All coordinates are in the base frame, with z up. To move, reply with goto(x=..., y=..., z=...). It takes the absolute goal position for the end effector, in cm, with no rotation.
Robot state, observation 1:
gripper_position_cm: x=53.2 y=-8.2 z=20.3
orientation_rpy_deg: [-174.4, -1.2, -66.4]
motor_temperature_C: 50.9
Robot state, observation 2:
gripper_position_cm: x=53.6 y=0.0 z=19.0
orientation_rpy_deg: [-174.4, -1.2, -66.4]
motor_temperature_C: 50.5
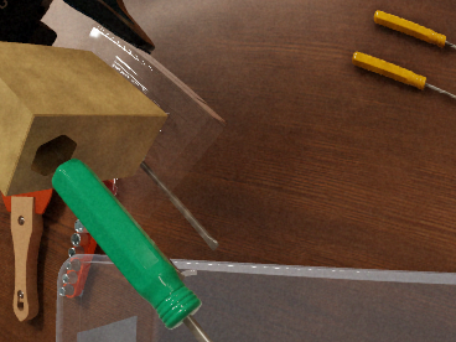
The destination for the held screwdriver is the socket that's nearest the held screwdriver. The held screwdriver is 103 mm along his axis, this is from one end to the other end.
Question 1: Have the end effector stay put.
goto(x=53.6, y=0.0, z=19.0)
